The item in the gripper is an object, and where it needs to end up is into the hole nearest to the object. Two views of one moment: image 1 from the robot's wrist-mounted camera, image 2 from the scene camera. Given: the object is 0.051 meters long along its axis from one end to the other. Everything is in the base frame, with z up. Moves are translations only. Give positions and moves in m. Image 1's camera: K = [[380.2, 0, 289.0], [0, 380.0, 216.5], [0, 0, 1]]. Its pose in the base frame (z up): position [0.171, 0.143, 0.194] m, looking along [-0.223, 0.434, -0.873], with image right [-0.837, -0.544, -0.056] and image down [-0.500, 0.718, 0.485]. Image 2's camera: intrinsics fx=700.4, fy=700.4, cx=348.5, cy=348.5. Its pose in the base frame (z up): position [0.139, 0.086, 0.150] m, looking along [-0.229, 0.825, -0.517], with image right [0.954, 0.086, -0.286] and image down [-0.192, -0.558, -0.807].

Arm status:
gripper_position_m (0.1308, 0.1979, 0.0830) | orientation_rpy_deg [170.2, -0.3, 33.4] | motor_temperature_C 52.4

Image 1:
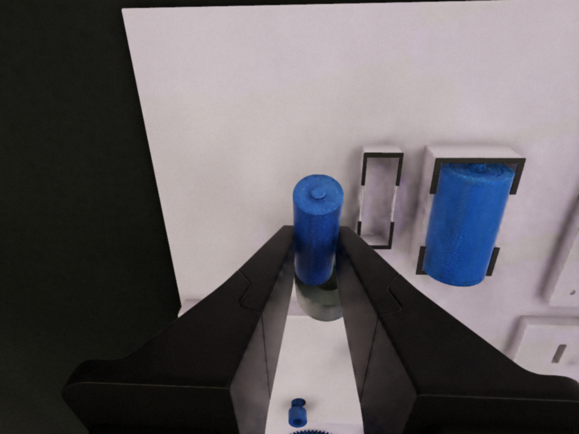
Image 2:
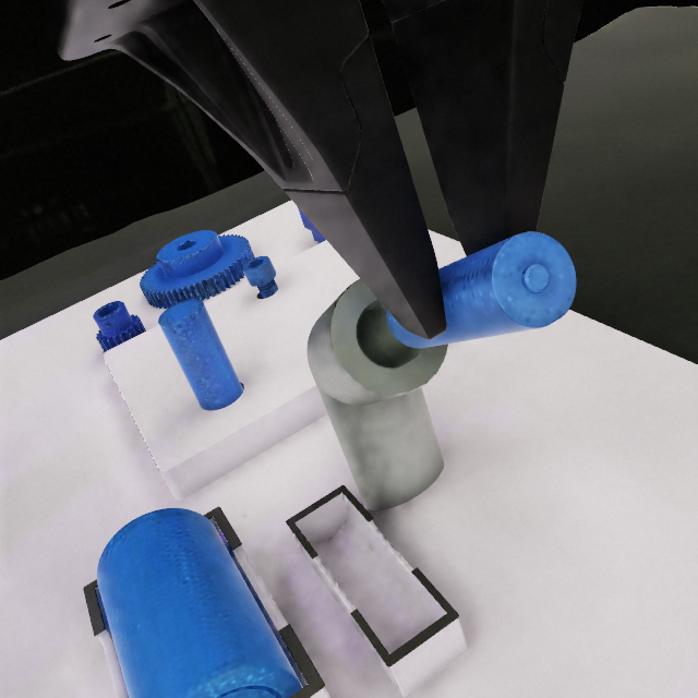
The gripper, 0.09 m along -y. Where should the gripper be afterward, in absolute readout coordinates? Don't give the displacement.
(0.1308, 0.1079, 0.0830)

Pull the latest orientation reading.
[170.2, -0.3, 33.4]
